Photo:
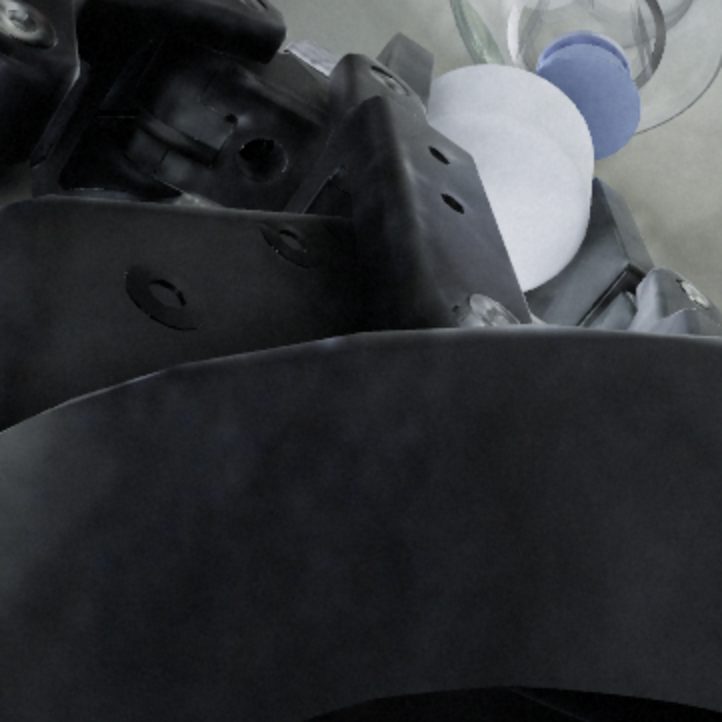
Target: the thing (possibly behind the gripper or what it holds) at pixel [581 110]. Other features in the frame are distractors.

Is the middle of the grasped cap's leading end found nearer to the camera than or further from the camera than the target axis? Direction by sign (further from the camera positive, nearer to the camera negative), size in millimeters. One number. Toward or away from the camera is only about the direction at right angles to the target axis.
2.8

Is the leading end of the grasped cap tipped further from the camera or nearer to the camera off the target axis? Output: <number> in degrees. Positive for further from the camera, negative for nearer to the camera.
1

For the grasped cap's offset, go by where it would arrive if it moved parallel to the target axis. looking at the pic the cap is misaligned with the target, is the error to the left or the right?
to the left

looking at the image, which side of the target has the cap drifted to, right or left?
left

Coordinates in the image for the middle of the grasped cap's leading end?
[493, 156]

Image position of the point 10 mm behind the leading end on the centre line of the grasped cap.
[486, 187]

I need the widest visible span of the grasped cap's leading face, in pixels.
199 px

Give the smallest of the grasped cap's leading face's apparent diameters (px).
174 px

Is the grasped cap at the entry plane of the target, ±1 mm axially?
No

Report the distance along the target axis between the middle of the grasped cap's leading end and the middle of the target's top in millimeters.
14.9 mm

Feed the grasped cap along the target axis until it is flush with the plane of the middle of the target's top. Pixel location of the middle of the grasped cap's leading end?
[502, 113]
